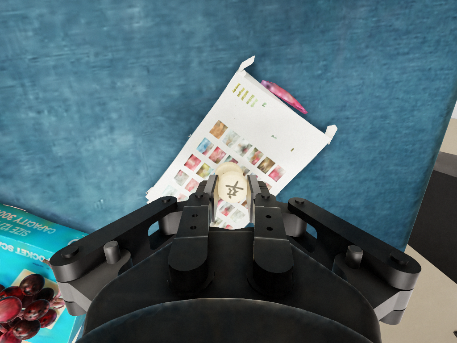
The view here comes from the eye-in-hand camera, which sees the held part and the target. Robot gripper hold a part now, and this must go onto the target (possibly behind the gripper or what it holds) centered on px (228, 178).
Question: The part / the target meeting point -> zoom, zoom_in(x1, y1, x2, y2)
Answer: zoom_in(170, 130, 270, 230)
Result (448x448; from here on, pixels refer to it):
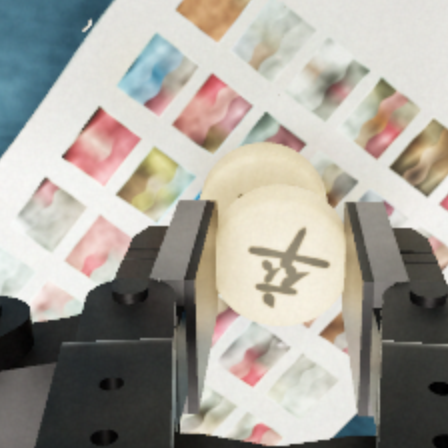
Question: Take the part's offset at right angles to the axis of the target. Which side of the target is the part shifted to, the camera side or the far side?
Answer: The far side, 3.7 mm.
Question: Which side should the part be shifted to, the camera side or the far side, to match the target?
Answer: The camera side, 3.7 mm.
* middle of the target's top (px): [262, 217]
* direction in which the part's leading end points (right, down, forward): [0.03, -0.34, 0.94]
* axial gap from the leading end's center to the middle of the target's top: 4.6 mm
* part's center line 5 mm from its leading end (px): [280, 255]
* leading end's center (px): [280, 245]
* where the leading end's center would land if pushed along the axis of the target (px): [280, 235]
